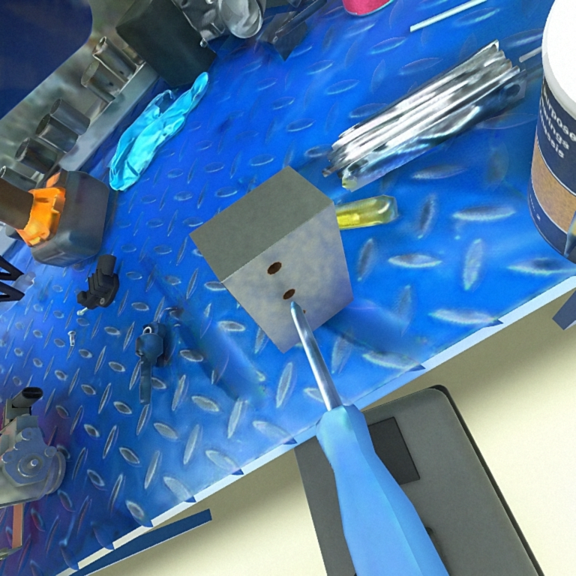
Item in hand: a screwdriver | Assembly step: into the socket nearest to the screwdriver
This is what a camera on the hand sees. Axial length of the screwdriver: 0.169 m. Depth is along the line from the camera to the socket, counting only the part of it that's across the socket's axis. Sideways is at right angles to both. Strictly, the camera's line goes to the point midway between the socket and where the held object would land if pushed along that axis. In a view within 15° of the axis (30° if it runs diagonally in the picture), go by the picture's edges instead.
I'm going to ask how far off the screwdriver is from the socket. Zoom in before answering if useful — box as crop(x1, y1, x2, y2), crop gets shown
crop(250, 260, 350, 360)
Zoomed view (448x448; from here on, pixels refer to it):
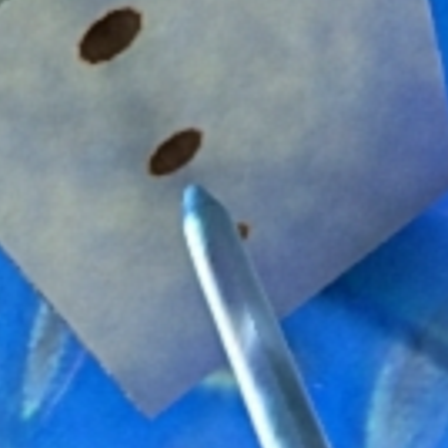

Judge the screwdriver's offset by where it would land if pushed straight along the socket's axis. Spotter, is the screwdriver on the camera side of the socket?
No

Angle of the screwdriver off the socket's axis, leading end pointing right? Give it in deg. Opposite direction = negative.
10.0

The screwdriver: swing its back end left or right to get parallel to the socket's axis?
right

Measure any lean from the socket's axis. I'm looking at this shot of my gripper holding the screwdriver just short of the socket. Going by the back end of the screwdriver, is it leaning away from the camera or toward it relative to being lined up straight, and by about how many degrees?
Toward the camera, 23.0°

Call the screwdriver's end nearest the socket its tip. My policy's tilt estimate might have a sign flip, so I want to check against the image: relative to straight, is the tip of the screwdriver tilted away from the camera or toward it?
The tip is tilted away from the camera.
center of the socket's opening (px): (175, 152)
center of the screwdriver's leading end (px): (193, 191)
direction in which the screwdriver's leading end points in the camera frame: [-0.22, -0.52, 0.82]
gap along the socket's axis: 1 mm
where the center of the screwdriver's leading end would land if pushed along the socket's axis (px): (187, 184)
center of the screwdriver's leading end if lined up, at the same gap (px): (180, 159)
